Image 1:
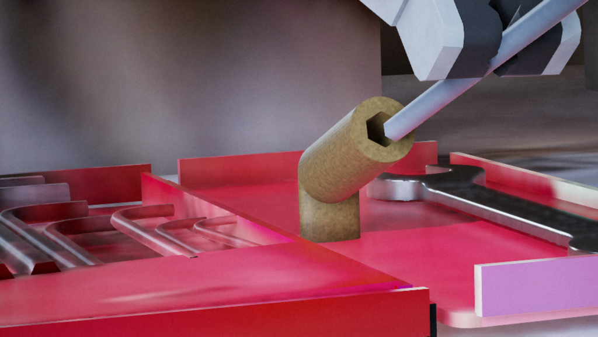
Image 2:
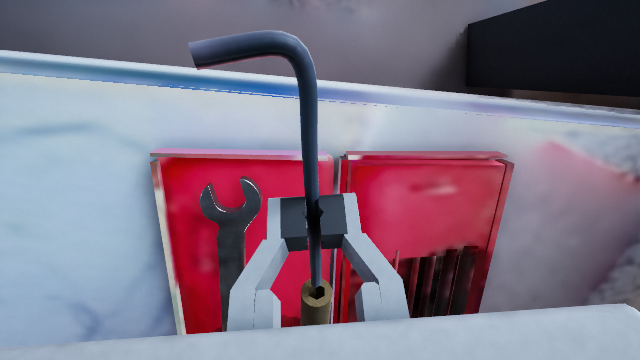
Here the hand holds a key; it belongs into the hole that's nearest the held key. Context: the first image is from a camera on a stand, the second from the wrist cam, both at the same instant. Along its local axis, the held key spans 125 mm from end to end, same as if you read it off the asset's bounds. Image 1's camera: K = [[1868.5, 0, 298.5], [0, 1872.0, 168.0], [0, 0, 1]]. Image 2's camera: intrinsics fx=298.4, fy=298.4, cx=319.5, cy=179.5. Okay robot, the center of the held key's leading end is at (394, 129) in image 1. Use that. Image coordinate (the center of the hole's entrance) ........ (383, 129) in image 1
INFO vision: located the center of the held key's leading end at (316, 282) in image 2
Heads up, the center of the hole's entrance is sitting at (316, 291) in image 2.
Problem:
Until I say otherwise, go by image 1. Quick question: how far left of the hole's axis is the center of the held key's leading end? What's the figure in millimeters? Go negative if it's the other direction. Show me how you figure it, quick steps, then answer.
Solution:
Leading end at (394, 129), hole at (383, 129)
Gap along the axis ≈ 6.1 mm
Pushed straight in, it lands at (385, 136)
Its miss has a component of 2.2 px right
Scale that way ≈ 3.79 px/mm
Offset = 2.2 / 3.79 = 0.6 mm
=> -0.6

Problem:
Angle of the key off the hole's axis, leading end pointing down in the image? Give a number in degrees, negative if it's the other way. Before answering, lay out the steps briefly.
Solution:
Leading end at (394, 129)
50 mm back along its center line: (484, 62)
If it were straight, that would be at (472, 69)
The difference has a component of 7.9 px up in the image
At about 4.3 px/mm, that's 7.9 / 4.3 = 1.8 mm
Its tail end leans asin(1.8 / 50) = 2° that way, so its leading end points down in the image
=> 2

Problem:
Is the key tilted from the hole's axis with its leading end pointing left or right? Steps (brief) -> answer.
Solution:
Leading end at (394, 129)
50 mm back along its center line: (484, 62)
If it were straight, that would be at (472, 69)
The difference has a component of 12.4 px right
At about 4.2 px/mm, that's 12.4 / 4.2 = 3.0 mm
Its tail end leans asin(3.0 / 50) = 3° that way, so its leading end points left
=> Left

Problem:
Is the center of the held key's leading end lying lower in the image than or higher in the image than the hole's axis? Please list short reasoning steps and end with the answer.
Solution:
Leading end at (394, 129), hole at (383, 129)
Gap along the axis ≈ 6.1 mm
Pushed straight in, it lands at (385, 136)
Its miss has a component of 6.9 px down in the image
Scale that way ≈ 3.86 px/mm
Offset = 6.9 / 3.86 = 1.8 mm
=> Lower
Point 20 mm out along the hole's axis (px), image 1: (411, 106)
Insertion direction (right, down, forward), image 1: [-0.30, 0.25, 0.92]
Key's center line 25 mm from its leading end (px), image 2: (314, 254)
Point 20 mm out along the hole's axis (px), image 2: (317, 270)
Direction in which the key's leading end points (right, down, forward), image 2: [0.02, 0.75, 0.66]
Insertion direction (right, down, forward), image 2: [-0.04, 0.77, 0.64]
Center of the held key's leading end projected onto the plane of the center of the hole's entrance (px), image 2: (315, 288)

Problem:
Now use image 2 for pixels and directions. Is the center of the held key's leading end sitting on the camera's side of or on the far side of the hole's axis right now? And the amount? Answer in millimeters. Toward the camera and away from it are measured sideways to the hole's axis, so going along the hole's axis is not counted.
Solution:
1.8 mm to the far side

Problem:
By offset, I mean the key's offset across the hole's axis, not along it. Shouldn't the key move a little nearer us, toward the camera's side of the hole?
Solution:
Yes
